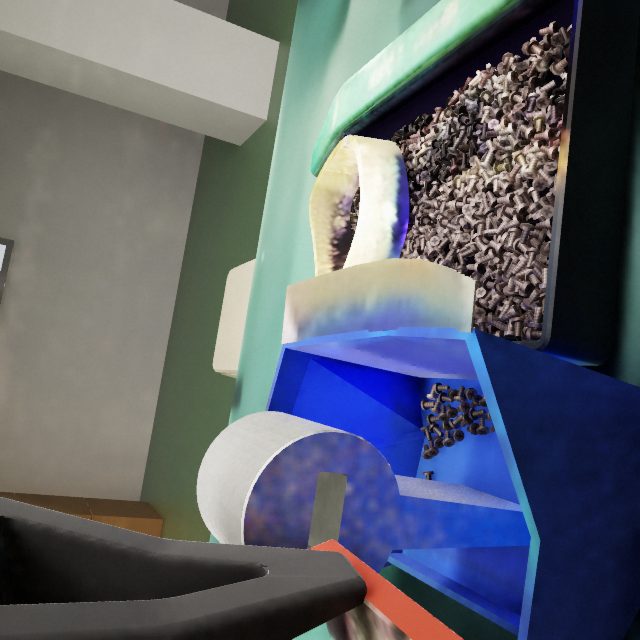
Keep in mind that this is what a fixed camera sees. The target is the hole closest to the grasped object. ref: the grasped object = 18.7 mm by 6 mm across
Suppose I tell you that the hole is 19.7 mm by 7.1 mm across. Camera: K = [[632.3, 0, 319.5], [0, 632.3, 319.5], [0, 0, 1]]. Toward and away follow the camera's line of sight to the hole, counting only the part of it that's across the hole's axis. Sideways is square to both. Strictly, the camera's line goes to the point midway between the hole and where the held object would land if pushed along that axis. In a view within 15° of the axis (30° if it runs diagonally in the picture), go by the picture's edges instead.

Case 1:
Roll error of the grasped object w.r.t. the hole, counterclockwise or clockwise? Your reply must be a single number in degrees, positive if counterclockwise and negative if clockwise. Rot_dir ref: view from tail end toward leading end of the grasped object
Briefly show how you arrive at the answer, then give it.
Across its leading end, its midline runs from [317, 592] to [344, 581]
Matched to the hole, that would run from [317, 586] to [344, 587]
So it's rolled about 24° counterclockwise
Final answer: 24
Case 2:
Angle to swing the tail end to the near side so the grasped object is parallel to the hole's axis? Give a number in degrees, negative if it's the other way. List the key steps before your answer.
If it were straight, the grasped object would be seen about 33° from end-on
It's seen about 30° from end-on
Its tail end leans 33 - 30 = 3° to the near side, so its leading end points to the far side
Final answer: -3
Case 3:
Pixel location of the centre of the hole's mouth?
[326, 519]
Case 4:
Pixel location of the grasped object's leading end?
[331, 586]
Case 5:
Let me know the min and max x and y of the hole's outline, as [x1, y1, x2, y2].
[304, 471, 347, 566]
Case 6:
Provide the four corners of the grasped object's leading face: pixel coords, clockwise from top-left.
[305, 548], [333, 536], [355, 624], [328, 637]
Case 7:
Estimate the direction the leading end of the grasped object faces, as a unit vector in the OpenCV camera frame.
[-0.35, 0.04, 0.94]
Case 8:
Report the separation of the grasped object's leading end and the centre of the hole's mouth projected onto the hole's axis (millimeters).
8.3 mm
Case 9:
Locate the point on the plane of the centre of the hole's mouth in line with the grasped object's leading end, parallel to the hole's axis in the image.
[313, 572]
